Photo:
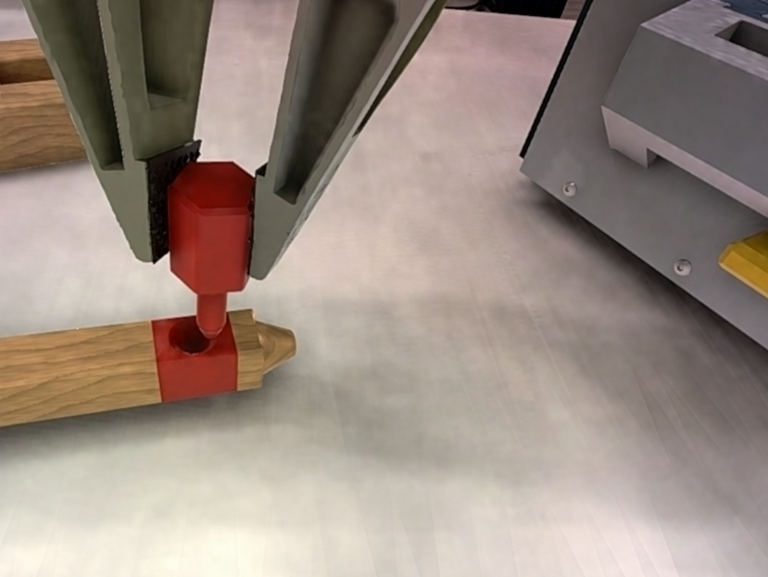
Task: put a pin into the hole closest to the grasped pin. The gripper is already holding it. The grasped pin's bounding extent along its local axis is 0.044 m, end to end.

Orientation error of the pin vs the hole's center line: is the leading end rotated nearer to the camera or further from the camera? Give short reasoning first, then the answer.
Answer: If it were straight, the pin would be seen about 43° from end-on
It's seen about 41° from end-on
Its rear end leans 43 - 41 = 2° nearer to the camera, so its leading end points further from the camera
=> further

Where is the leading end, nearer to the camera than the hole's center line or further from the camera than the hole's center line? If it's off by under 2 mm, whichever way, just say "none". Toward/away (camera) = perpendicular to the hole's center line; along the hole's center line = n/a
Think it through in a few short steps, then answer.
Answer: Leading end at [210, 334], hole at [193, 335]
Gap along the axis ≈ 3.3 mm
Pushed straight in, it lands at [210, 343]
Its miss has a component of 8.6 px nearer to the camera
Scale that way ≈ 2.91 px/mm
Offset = 8.6 / 2.91 = 3.0 mm
=> nearer

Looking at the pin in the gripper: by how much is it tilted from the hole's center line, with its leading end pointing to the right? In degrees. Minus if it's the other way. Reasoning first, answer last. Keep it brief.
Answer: Leading end at [210, 334]
30 mm back along its center line: [214, 240]
If it were straight, that would be at [207, 237]
The difference has a component of 7.1 px to the right
At about 4.82 px/mm, that's 7.1 / 4.82 = 1.5 mm
Its rear end leans asin(1.5 / 30) = 3° that way, so its leading end points to the left
=> -3
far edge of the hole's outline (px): [192, 319]
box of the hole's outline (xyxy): [170, 319, 216, 352]
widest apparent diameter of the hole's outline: 46 px
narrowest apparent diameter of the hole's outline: 33 px
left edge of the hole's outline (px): [170, 336]
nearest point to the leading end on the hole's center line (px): [192, 326]
